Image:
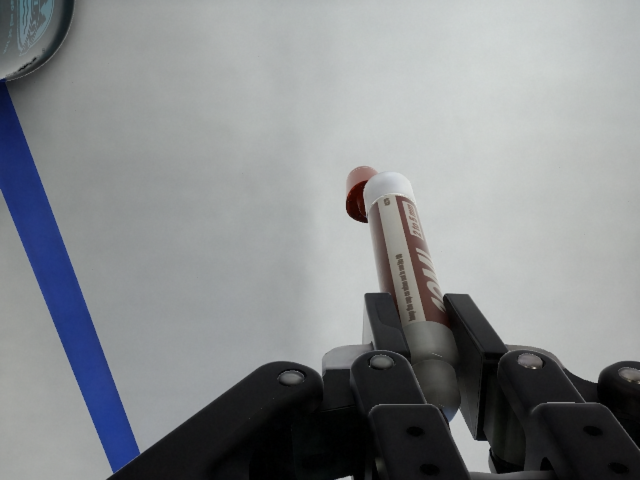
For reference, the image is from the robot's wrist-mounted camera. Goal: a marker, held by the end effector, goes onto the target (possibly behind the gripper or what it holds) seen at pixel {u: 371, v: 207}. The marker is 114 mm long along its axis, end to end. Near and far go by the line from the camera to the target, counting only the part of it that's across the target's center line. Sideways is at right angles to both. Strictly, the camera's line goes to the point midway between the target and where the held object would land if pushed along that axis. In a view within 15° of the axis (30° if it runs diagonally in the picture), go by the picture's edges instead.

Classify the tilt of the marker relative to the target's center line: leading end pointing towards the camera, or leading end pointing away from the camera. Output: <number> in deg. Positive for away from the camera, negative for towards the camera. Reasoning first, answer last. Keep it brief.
If it were straight, the marker would be seen about 22° from end-on
It's seen about 30° from end-on
Its tail end leans 30 - 22 = 8° away from the camera, so its leading end points towards the camera
So: -8
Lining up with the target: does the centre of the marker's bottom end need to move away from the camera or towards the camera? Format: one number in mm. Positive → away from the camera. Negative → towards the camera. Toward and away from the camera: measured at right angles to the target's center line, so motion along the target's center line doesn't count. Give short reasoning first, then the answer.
Leading end at (387, 192), target at (371, 207)
Gap along the axis ≈ 8.5 mm
Pushed straight on, it lands at (384, 184)
Its miss has a component of 17.2 px towards the camera
Scale that way ≈ 2.43 px/mm
Offset = 17.2 / 2.43 = 7.1 mm
So: 7.1
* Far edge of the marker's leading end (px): (394, 211)
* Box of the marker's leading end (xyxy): [363, 170, 411, 213]
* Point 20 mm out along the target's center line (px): (377, 228)
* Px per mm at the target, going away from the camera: 2.4
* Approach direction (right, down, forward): [-0.04, -0.42, 0.90]
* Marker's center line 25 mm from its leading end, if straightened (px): (398, 219)
